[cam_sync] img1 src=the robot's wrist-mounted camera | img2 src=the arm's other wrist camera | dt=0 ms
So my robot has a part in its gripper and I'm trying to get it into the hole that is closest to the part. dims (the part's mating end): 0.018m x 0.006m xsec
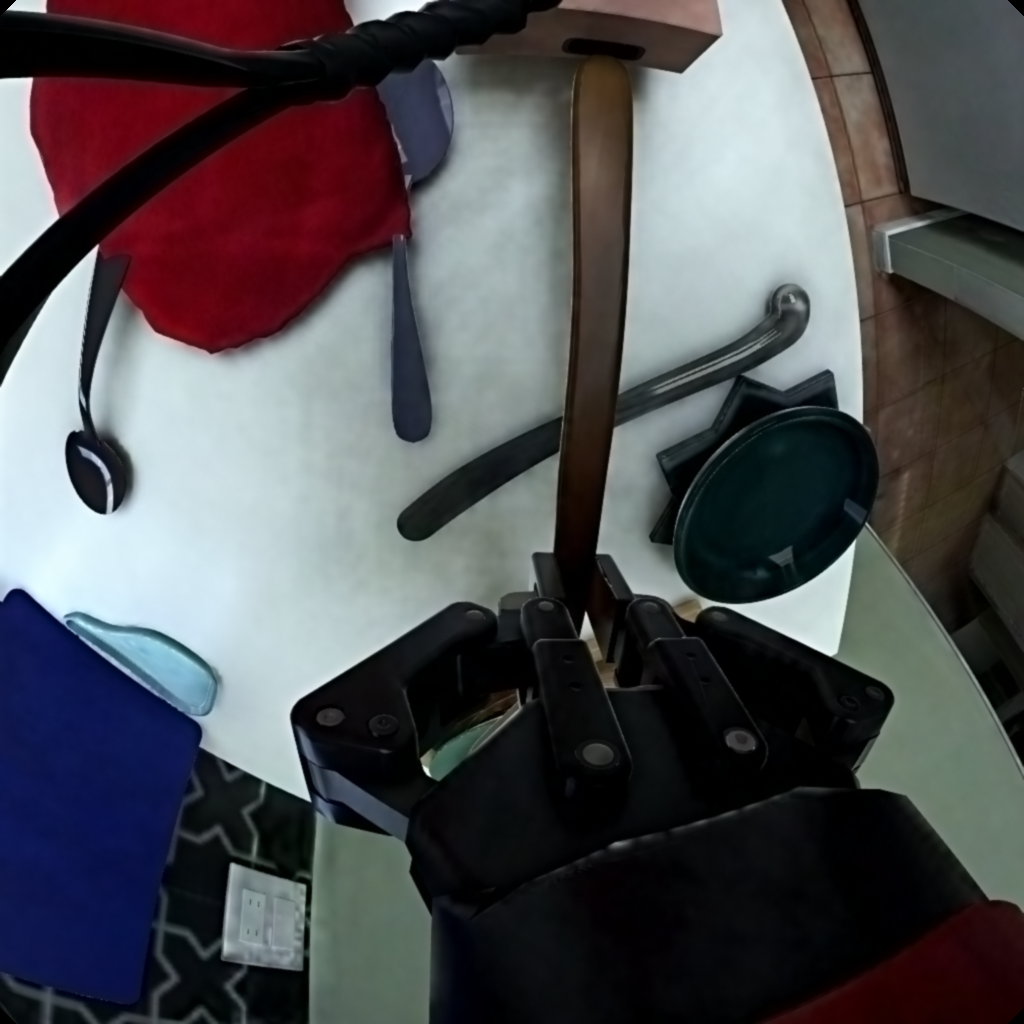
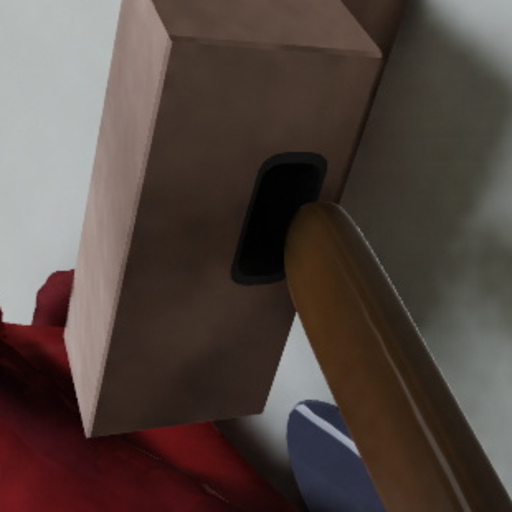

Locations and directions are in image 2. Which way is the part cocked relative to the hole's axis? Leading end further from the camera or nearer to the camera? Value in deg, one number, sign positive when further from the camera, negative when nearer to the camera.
-3
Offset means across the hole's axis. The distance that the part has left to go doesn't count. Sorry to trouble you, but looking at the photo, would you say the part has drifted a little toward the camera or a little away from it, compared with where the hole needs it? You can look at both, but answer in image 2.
away
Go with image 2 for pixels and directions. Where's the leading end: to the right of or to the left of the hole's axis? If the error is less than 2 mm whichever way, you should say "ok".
right
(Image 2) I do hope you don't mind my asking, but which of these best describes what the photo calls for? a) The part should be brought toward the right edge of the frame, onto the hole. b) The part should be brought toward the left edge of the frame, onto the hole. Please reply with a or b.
b
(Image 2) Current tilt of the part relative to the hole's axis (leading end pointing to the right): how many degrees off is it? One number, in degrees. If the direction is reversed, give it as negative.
+2
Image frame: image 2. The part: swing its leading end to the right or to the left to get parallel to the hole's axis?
left
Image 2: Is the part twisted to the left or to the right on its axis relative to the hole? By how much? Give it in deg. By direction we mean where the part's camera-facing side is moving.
2° left
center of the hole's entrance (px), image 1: (603, 49)
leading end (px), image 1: (603, 56)
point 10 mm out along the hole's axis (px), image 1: (605, 75)
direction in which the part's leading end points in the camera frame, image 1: [0.05, -0.92, -0.39]
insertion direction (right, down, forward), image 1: [-0.02, -0.92, -0.39]
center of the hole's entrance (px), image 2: (277, 221)
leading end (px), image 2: (303, 220)
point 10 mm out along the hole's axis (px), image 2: (300, 266)
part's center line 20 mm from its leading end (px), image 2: (352, 322)
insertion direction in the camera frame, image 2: [-0.41, -0.57, 0.71]
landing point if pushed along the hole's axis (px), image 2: (300, 216)
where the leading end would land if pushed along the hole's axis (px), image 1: (603, 54)
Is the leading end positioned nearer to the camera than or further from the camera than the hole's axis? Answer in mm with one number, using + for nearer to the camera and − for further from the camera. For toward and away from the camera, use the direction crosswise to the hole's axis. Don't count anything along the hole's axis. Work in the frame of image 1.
-3.5
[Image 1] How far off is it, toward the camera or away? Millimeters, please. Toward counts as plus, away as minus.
-3.5 mm
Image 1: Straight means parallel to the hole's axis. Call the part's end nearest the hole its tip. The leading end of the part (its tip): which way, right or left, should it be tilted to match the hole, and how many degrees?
Left, 4°
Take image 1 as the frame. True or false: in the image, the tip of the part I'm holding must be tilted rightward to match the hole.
False
